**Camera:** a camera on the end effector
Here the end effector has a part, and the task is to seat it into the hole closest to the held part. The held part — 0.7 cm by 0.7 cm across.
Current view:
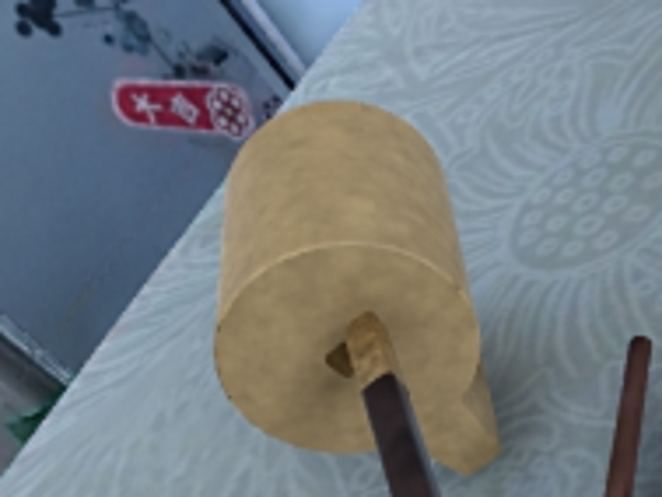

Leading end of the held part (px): [365, 328]
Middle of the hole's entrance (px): [348, 359]
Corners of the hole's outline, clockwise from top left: [320, 359], [348, 336], [376, 358], [348, 380]
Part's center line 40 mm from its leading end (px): [404, 456]
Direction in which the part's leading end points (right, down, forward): [-0.17, -0.64, 0.75]
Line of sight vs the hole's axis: 38°
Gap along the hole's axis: 2.5 mm
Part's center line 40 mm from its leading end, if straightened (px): [379, 477]
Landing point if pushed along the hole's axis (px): [364, 320]

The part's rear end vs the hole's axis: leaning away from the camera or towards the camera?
Towards

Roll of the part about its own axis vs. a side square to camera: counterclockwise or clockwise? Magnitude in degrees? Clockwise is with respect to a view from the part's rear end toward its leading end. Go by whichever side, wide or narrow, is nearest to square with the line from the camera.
Hard to tell from this view: probably between 4° counterclockwise and 34° counterclockwise. A closer look or another angle would help.

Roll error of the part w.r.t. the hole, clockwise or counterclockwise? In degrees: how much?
Unclear from this view: probably between 29° clockwise and 1° counterclockwise. I'd look again from closer, or from another side.

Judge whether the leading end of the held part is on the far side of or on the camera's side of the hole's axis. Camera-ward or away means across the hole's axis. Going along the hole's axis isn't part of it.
Camera's side

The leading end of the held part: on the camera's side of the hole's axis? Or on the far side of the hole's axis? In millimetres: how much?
Camera's side, 8.9 mm

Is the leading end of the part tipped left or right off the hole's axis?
Left
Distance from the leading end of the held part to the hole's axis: 9.7 mm
